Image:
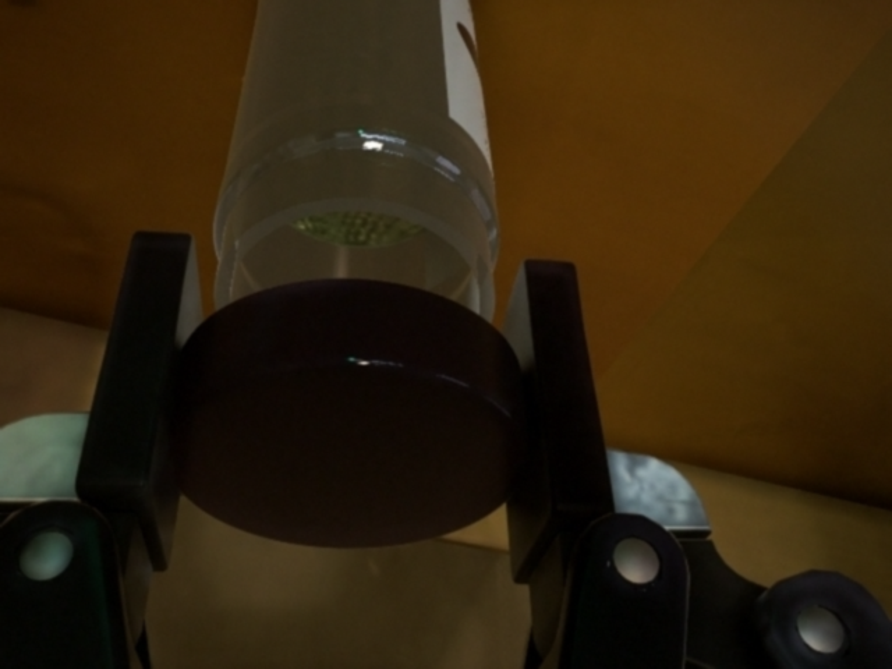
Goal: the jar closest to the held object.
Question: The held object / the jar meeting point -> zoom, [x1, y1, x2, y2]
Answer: [100, 60, 560, 520]
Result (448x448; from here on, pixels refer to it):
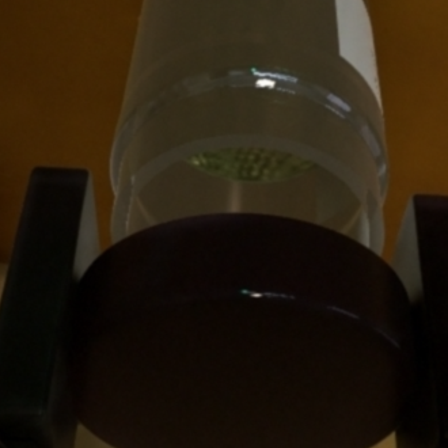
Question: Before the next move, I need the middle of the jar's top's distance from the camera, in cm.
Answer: 12.6 cm
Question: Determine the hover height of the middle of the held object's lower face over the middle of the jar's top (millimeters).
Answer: 13.3 mm
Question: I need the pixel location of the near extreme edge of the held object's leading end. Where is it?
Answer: [248, 210]
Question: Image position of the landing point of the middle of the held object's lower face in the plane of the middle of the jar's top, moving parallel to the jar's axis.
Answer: [247, 250]
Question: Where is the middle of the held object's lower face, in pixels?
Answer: [245, 322]
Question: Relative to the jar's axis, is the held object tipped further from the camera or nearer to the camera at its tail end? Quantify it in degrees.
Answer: Further, 5°
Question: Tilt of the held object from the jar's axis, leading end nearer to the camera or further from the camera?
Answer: Nearer
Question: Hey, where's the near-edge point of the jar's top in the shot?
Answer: [253, 133]
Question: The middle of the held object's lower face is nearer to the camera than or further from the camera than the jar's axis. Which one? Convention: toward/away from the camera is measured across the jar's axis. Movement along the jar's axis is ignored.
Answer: Further
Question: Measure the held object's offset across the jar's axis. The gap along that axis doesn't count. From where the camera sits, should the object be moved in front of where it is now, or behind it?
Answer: in front
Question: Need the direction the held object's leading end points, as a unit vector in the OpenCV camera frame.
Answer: [-0.03, -0.78, 0.62]
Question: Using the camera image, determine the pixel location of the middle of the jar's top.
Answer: [249, 241]
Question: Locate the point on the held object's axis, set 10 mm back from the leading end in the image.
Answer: [242, 387]
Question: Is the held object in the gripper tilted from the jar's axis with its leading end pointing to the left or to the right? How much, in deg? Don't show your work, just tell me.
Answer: 0°
